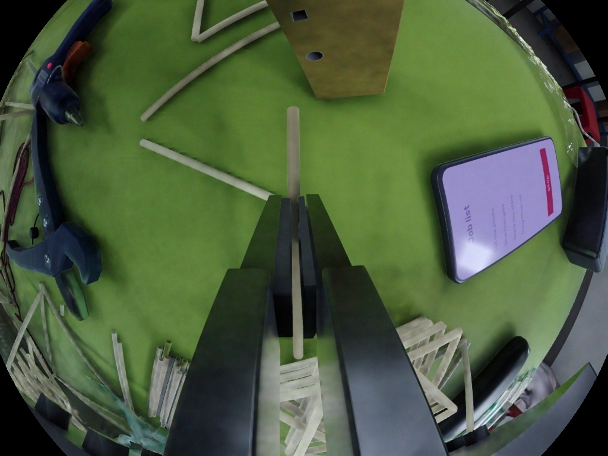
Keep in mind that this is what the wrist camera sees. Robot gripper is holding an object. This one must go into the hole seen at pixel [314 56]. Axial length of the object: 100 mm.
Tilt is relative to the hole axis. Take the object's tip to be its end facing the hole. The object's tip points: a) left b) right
b
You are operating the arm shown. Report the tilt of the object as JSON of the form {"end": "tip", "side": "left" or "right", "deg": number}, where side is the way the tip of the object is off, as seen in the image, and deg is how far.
{"end": "tip", "side": "right", "deg": 5}
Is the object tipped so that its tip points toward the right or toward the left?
Its tip points toward the right.
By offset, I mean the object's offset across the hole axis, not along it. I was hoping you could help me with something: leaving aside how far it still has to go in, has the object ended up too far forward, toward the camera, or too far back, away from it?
back
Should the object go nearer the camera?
Yes
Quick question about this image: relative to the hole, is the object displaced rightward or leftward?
It's displaced leftward.
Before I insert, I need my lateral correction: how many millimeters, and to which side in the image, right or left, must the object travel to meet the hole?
9.5 mm, right
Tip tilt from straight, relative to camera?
3° toward the camera.
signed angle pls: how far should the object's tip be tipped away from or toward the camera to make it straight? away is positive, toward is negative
+3°
